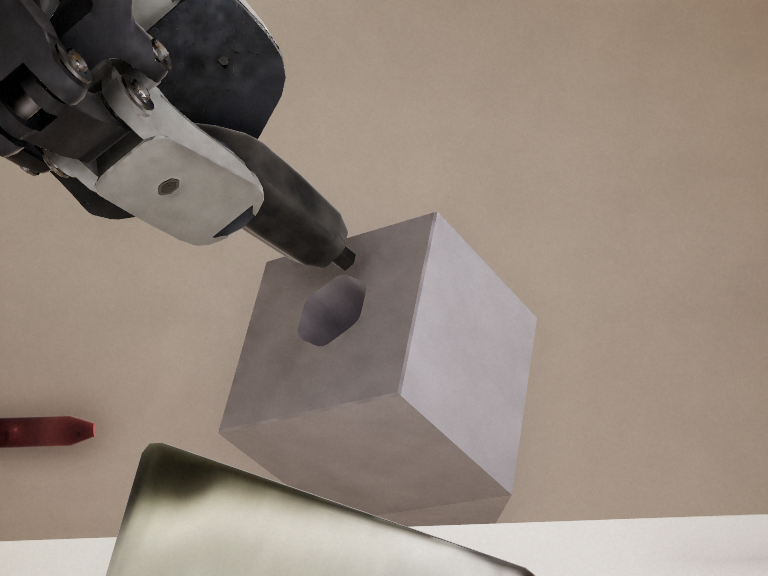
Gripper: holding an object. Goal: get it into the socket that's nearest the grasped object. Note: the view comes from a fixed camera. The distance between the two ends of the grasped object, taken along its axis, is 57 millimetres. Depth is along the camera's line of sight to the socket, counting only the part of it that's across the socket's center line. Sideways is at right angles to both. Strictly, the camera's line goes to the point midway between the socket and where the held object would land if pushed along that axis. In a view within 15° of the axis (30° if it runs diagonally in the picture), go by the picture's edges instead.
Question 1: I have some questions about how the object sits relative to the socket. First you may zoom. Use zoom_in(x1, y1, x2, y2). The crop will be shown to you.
zoom_in(200, 150, 480, 430)
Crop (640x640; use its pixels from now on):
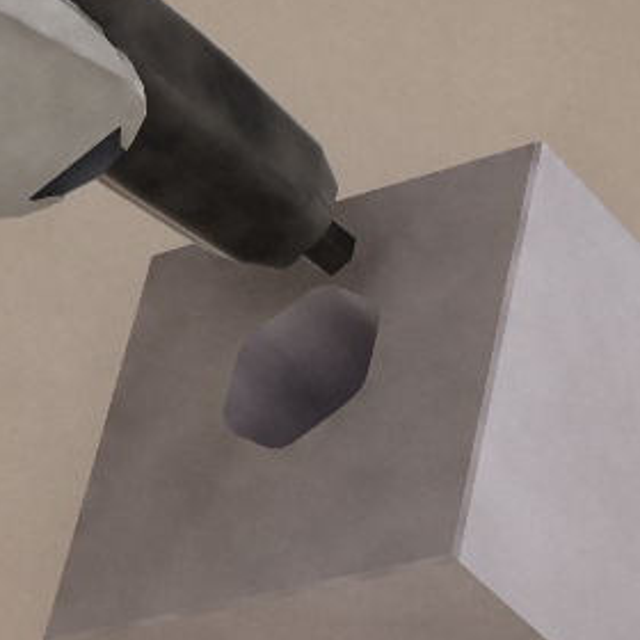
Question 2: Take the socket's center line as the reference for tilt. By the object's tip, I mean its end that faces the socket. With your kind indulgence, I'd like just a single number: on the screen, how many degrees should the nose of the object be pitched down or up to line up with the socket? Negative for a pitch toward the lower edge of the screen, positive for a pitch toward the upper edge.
-5°
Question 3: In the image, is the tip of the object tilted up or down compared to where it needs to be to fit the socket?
up
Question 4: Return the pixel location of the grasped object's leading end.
(336, 253)
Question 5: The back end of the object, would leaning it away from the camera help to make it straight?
No
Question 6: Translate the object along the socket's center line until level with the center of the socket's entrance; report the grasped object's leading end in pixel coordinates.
(351, 267)
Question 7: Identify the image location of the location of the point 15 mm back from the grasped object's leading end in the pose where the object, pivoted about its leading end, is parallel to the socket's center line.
(252, 173)
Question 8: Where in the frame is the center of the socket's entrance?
(300, 365)
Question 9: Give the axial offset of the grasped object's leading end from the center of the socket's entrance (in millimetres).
2.7 mm
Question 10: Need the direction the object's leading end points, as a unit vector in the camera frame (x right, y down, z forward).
[0.64, 0.50, 0.58]
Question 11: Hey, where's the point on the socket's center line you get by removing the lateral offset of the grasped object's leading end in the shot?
(285, 351)
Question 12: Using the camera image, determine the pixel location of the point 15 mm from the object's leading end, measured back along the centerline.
(243, 180)
